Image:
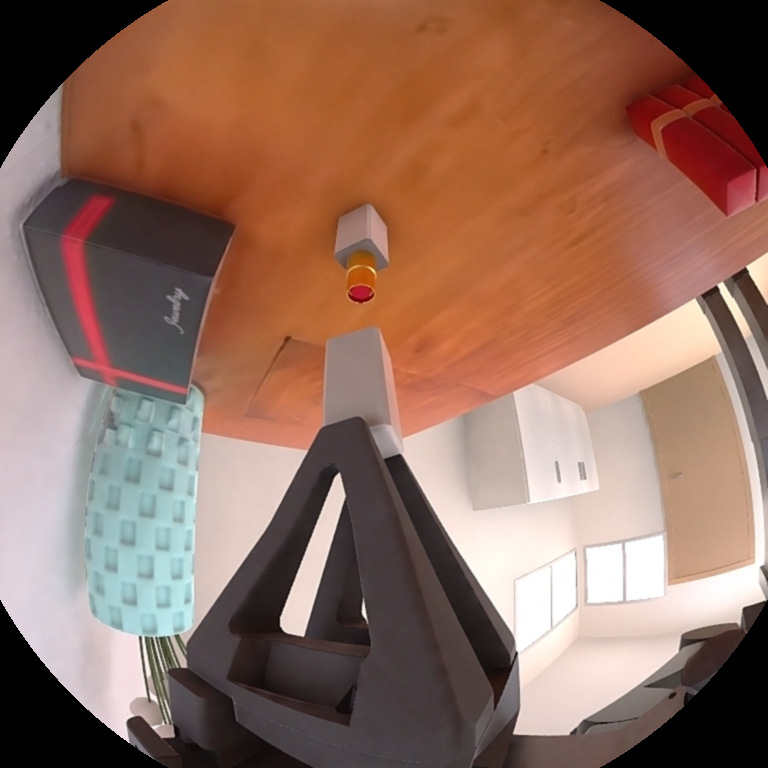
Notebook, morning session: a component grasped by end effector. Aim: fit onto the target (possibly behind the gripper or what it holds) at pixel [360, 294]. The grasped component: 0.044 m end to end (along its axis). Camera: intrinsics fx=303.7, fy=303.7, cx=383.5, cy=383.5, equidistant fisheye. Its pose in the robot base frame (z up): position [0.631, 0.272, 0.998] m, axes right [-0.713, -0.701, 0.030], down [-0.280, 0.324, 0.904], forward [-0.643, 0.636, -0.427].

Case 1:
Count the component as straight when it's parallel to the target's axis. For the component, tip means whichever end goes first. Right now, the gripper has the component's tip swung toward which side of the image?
Left
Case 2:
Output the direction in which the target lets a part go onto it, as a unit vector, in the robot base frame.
[0.00, 0.00, -1.00]
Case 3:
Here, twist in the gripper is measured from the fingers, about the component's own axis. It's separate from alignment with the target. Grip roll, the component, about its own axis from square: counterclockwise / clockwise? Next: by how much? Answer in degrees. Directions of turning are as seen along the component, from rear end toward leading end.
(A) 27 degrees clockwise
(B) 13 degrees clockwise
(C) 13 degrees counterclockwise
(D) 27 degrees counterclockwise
B
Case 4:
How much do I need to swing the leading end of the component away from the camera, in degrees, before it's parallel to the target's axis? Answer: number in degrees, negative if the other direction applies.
-15
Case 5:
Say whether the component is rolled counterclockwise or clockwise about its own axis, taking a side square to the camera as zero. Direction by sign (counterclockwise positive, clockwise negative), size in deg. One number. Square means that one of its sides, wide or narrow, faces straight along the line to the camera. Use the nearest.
16
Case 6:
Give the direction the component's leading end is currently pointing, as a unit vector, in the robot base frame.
[-0.13, 0.22, -0.97]
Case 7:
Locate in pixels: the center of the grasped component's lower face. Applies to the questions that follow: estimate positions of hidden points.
[359, 351]
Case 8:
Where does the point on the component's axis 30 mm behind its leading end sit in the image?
[363, 413]
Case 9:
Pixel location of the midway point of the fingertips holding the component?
[362, 438]
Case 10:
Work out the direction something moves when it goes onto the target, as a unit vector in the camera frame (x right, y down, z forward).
[-0.03, -0.90, 0.43]
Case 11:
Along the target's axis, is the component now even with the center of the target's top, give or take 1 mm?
no
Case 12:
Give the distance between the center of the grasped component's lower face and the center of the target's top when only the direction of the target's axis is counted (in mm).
31 mm
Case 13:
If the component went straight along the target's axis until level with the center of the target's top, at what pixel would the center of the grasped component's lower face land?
[360, 294]
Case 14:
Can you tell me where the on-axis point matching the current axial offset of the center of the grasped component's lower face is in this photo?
[360, 351]
